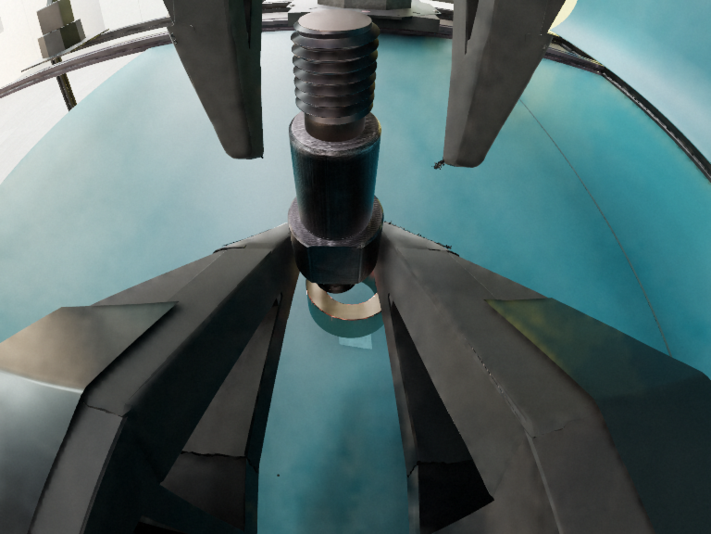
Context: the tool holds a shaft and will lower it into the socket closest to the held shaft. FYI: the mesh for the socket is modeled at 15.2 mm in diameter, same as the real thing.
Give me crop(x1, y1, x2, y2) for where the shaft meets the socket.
crop(250, 140, 460, 350)
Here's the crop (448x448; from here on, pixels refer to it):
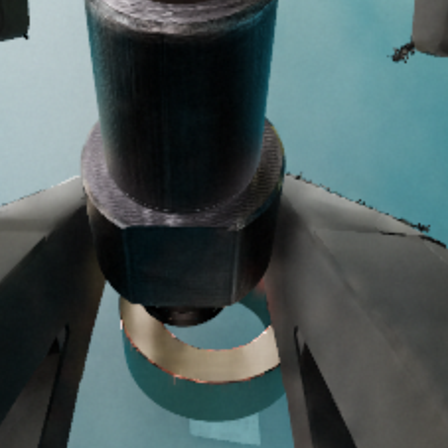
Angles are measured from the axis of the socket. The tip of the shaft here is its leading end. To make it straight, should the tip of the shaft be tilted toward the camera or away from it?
The tip should be tilted 7.1° toward the camera.
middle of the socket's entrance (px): [215, 299]
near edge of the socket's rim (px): [215, 350]
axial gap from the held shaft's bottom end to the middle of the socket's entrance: 2.0 mm
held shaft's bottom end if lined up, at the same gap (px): [216, 290]
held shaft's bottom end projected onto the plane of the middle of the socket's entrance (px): [183, 299]
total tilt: 7.1°
